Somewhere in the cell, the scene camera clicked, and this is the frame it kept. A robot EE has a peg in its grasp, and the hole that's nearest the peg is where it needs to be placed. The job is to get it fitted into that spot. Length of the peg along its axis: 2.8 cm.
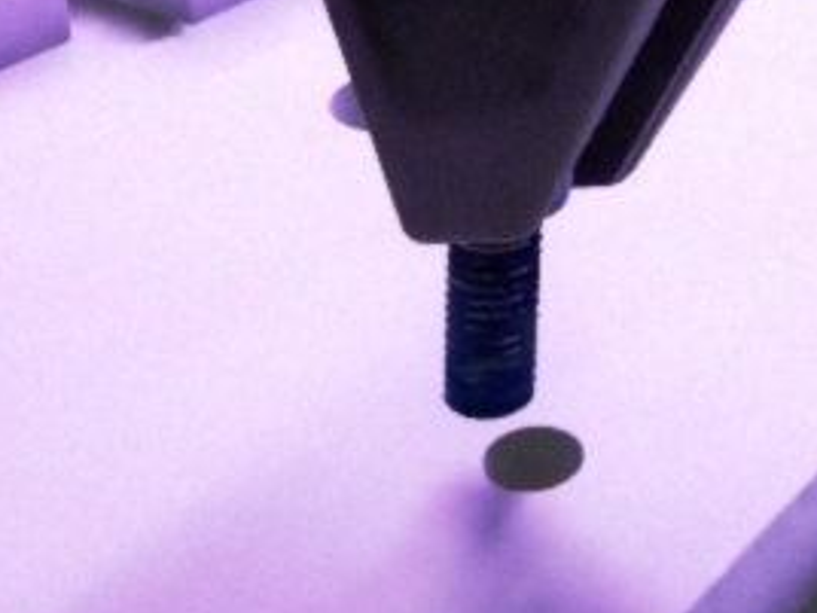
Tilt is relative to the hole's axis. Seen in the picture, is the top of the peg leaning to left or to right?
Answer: right
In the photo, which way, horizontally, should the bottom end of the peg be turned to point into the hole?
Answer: Right
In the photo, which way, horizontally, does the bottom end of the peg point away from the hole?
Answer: Left
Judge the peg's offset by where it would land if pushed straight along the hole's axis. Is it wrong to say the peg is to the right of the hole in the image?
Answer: Yes
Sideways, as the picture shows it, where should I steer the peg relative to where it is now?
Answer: Further right
